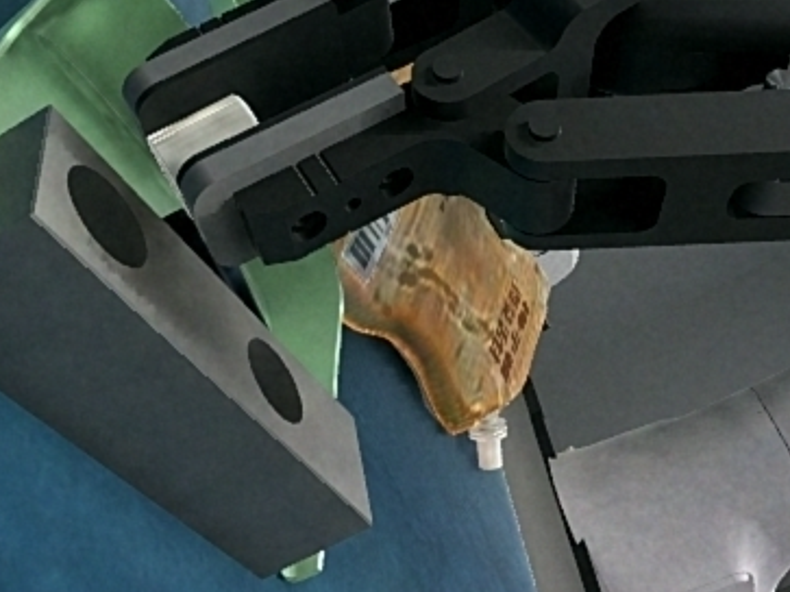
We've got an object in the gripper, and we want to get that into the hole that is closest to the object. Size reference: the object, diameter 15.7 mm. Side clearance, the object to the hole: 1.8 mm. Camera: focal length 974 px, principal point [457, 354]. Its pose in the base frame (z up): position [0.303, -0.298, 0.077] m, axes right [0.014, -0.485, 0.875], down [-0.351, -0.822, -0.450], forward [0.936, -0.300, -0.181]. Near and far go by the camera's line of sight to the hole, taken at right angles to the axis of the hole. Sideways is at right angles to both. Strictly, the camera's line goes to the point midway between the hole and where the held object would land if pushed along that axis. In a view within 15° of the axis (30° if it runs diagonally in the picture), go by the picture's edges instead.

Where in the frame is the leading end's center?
[171, 182]
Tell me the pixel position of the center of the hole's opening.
[108, 216]
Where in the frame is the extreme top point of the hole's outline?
[73, 165]
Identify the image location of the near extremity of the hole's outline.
[86, 229]
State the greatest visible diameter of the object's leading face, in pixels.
100
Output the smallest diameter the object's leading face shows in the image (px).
5
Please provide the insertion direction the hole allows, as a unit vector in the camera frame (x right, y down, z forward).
[-0.87, 0.45, 0.18]
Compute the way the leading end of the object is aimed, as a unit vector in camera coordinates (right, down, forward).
[-0.84, 0.50, -0.21]
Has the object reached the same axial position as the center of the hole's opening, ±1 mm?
No
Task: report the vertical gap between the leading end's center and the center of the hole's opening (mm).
12.3
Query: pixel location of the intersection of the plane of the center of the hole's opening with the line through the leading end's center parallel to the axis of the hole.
[111, 217]
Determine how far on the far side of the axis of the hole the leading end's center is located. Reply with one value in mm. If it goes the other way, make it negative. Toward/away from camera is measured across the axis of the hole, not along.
0.5
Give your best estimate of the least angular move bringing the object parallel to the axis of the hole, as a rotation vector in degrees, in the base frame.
[-3, -23, 0]
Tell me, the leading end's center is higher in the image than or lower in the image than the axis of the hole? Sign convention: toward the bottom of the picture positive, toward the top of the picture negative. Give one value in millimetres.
0.3
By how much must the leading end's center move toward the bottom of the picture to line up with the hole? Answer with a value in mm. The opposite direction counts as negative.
-0.3
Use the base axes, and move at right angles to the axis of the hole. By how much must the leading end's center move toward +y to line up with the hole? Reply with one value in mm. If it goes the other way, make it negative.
0.3
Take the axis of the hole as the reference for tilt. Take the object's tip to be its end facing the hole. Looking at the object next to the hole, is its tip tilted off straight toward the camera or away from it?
Its tip is tilted off toward the camera.
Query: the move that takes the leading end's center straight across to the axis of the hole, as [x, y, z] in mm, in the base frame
[-0.5, 0.3, 0.0]
